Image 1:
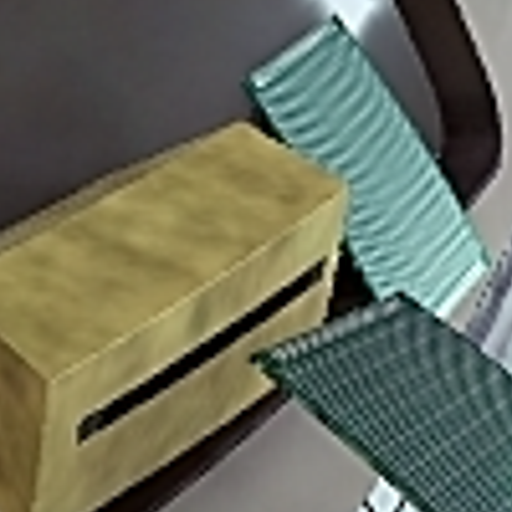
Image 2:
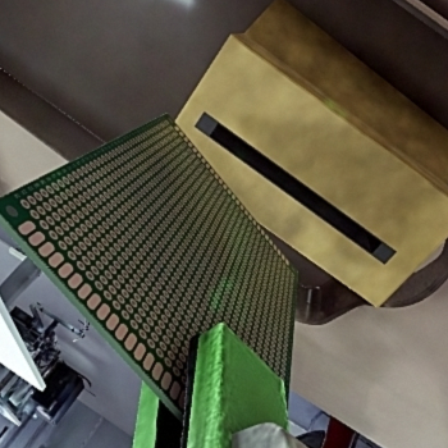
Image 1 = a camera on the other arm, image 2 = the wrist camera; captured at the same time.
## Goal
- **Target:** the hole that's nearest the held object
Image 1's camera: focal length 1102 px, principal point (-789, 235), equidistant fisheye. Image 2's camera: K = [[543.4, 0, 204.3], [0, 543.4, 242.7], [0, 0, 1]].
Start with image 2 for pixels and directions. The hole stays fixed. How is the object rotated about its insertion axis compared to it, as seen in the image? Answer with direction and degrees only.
clockwise 15 degrees

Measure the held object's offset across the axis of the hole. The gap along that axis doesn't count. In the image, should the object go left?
No

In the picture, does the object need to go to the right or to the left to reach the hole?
It needs to go to the right.
